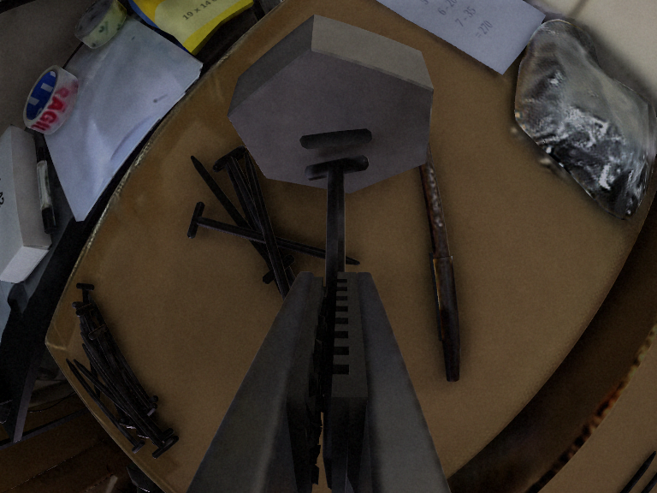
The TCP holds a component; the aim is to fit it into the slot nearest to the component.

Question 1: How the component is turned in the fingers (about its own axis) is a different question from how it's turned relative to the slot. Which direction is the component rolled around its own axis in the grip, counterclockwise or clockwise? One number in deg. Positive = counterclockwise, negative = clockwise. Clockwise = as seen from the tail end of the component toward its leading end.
19

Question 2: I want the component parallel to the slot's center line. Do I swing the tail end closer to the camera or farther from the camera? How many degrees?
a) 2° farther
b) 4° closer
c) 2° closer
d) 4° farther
c

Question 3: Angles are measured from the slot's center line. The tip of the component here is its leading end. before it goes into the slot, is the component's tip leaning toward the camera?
yes

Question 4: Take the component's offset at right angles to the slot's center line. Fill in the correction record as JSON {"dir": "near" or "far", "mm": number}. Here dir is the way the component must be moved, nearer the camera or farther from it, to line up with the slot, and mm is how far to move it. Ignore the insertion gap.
{"dir": "near", "mm": 5}

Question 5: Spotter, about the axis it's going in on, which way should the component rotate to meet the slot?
Clockwise

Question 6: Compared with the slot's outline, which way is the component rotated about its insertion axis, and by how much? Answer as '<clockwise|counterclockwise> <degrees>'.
counterclockwise 11
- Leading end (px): (336, 161)
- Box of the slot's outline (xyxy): [299, 128, 372, 148]
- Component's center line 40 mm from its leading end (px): (335, 295)
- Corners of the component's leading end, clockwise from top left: (303, 164), (365, 150), (369, 159), (309, 171)
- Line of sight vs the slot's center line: 49°
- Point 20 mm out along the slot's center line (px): (335, 196)

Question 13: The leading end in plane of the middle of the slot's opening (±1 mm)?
No
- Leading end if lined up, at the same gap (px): (335, 151)
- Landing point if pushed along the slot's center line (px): (336, 149)
